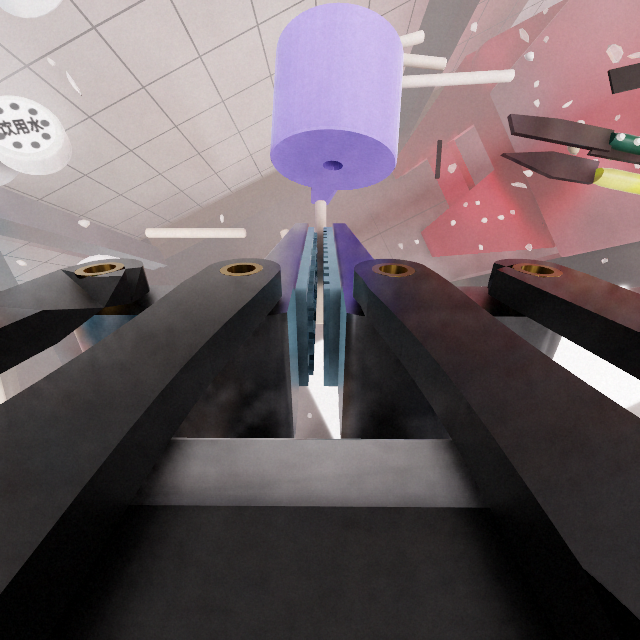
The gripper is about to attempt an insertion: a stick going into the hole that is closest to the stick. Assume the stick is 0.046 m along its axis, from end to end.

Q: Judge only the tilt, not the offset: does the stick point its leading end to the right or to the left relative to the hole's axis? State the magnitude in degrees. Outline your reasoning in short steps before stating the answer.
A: Leading end at (320, 201)
30 mm back along its center line: (320, 281)
If it were straight, that would be at (315, 281)
The difference has a component of 4.6 px to the right
At about 2.66 px/mm, that's 4.6 / 2.66 = 1.7 mm
Its tail end leans asin(1.7 / 30) = 3° that way, so its leading end points to the left
=> left, 3°

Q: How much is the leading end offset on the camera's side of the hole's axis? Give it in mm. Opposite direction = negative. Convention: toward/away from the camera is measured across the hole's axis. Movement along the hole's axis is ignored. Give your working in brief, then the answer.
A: Leading end at (320, 201), hole at (332, 165)
Gap along the axis ≈ 8.7 mm
Pushed straight in, it lands at (322, 178)
Its miss has a component of 13.3 px further from the camera
Scale that way ≈ 1.28 px/mm
Offset = 13.3 / 1.28 = 10.4 mm
=> -10.4

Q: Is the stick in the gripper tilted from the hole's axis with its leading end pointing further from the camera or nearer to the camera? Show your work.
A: If it were straight, the stick would be seen about 70° from end-on
It's seen about 69° from end-on
Its tail end leans 70 - 69 = 1° nearer to the camera, so its leading end points further from the camera
=> further

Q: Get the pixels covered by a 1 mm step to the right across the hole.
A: 2.9
